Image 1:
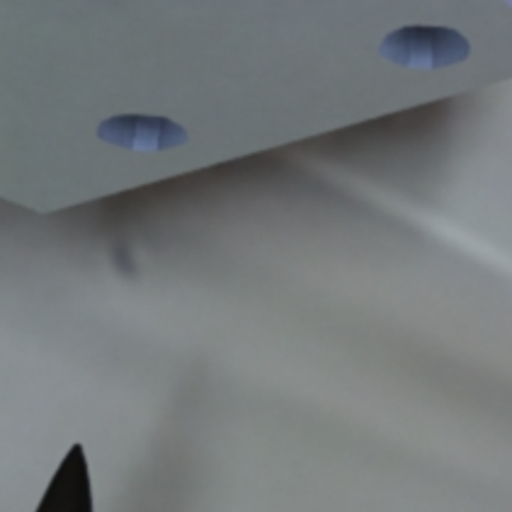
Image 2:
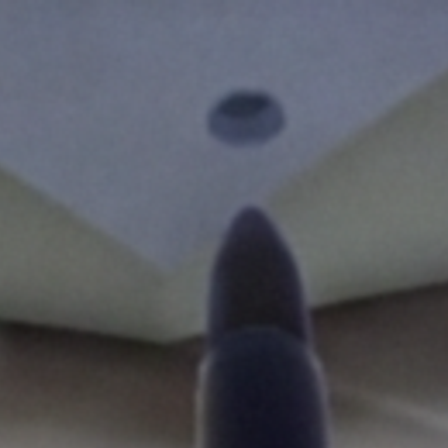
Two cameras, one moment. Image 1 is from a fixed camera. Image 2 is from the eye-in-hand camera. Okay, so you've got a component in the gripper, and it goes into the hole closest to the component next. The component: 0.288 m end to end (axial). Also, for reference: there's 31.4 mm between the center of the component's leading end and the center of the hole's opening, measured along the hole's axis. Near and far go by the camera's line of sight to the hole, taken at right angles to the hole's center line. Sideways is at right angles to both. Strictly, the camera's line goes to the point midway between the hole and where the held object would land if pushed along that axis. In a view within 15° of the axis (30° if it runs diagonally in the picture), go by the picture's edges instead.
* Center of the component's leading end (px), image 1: (77, 444)
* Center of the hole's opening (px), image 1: (142, 132)
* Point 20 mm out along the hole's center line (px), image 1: (113, 325)
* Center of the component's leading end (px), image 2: (250, 205)
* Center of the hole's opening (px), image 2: (245, 118)
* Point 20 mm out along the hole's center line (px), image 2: (257, 184)
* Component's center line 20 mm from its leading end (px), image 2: (255, 291)
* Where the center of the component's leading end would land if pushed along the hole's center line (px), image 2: (232, 98)
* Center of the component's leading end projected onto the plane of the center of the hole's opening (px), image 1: (127, 119)
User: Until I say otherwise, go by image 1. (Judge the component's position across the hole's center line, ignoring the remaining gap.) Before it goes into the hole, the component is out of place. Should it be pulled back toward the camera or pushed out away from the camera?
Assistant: Pushed out
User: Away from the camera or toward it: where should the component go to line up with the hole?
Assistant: Away from it
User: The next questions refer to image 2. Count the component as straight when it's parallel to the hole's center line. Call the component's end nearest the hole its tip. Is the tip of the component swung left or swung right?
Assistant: It's swung right.
